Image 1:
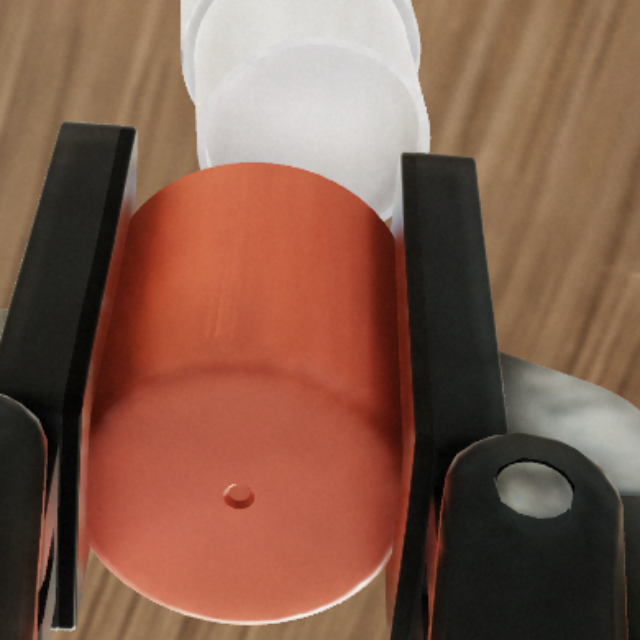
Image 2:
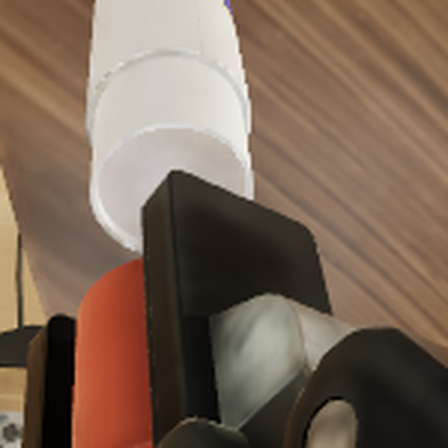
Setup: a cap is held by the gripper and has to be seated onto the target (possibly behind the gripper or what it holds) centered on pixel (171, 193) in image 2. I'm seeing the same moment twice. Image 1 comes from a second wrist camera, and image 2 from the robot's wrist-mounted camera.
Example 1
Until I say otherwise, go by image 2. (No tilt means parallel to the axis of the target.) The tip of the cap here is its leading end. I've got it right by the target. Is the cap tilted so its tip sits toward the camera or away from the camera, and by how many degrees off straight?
Tip toward the camera, 6.8°
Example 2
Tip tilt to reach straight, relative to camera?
6.8° away from the camera.
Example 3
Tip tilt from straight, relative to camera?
6.8° toward the camera.
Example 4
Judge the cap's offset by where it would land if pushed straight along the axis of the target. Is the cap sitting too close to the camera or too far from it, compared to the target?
Too far
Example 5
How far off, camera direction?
7.4 mm too far from the camera.
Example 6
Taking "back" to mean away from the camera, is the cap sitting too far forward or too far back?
too far back
